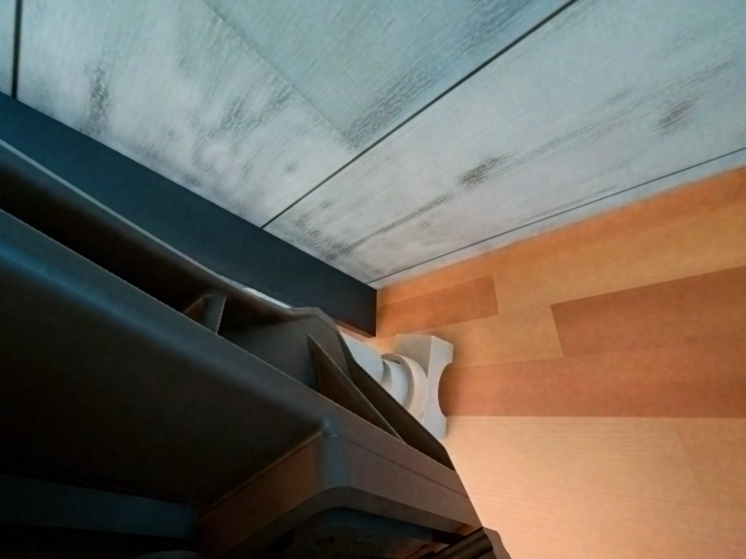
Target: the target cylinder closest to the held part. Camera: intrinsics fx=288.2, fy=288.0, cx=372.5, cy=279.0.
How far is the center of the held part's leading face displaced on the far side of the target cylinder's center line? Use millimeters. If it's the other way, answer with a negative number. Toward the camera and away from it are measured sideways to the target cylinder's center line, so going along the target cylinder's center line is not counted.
5.9
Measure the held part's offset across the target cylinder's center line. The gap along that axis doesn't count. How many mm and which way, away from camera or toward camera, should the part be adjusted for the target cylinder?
5.9 mm toward the camera.
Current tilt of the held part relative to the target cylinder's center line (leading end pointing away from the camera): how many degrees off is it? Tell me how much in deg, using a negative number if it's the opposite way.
15
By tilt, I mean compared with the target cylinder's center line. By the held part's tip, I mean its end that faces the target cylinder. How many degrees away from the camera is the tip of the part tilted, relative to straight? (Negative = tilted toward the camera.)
15°
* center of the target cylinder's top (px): (372,383)
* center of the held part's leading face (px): (360,370)
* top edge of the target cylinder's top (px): (376,357)
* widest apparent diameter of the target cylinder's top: 54 px
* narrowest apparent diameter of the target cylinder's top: 38 px
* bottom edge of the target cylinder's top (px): (367,411)
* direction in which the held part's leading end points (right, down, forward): [0.43, 0.40, 0.81]
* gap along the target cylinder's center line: 5.3 mm
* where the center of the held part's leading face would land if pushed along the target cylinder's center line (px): (366,371)
